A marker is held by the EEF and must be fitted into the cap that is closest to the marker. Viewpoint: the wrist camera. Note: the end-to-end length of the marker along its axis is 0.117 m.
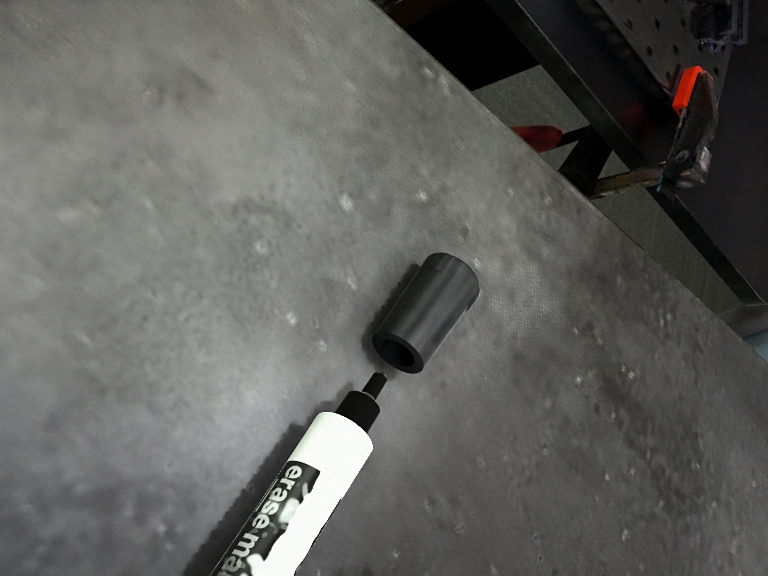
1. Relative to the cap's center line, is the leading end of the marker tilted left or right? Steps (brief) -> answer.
Leading end at (383, 371)
50 mm back along its center line: (280, 532)
If it were straight, that would be at (271, 530)
The difference has a component of 8.3 px right
At about 4.4 px/mm, that's 8.3 / 4.4 = 1.9 mm
Its rear end leans asin(1.9 / 50) = 2° that way, so its leading end points left
Final answer: left
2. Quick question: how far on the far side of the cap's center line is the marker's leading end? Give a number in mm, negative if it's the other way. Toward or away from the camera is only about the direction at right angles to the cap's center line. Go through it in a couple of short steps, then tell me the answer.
Leading end at (383, 371), cap at (397, 353)
Gap along the axis ≈ 9.0 mm
Pushed straight in, it lands at (401, 347)
Its miss has a component of 6.5 px towards the camera
Scale that way ≈ 1.81 px/mm
Offset = 6.5 / 1.81 = 3.6 mm
Final answer: -3.6
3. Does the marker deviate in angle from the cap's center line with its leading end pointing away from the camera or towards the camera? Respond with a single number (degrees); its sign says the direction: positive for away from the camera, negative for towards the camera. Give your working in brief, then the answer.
If it were straight, the marker would be seen about 63° from end-on
It's seen about 59° from end-on
Its rear end leans 63 - 59 = 4° towards the camera, so its leading end points away from the camera
Final answer: 4
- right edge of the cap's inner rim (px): (413, 364)
